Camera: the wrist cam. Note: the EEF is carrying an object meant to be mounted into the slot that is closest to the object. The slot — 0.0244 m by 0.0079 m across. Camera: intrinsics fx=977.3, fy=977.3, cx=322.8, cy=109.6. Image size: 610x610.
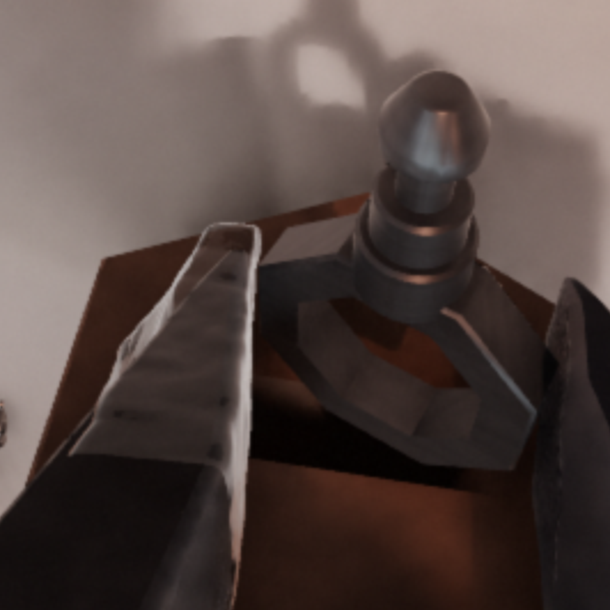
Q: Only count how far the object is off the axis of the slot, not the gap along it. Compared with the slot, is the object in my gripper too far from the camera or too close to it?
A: It's too close to the camera.
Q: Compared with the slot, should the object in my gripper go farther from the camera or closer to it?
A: It should go farther from the camera.
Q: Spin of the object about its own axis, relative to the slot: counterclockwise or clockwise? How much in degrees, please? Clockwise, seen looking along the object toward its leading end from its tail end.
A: Clockwise, 25°
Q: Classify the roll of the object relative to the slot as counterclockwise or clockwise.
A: Clockwise
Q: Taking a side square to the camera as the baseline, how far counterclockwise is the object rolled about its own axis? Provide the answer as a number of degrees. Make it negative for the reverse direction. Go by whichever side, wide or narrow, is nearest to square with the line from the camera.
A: -19
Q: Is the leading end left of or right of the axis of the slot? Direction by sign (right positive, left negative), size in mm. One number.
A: 2.5
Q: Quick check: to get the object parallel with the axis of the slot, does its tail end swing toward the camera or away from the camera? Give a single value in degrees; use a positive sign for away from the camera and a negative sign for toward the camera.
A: 7
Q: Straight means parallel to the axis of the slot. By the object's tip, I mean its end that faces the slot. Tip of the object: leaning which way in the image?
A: Right
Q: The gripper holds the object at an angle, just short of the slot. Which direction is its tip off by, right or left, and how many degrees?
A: Right, 4 degrees
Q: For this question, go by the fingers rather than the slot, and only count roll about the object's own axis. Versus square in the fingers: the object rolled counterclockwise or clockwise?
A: Clockwise
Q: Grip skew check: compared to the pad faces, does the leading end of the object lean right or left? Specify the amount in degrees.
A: 0°
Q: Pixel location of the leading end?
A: [386, 414]
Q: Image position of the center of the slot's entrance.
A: [349, 430]
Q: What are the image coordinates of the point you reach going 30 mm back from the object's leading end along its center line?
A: [427, 169]
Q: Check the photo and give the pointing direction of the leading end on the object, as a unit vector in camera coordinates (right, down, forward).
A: [-0.03, 0.69, 0.72]
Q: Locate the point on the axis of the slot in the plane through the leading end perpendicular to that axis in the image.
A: [363, 381]
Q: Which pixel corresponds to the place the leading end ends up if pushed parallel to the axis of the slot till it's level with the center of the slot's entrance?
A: [370, 462]
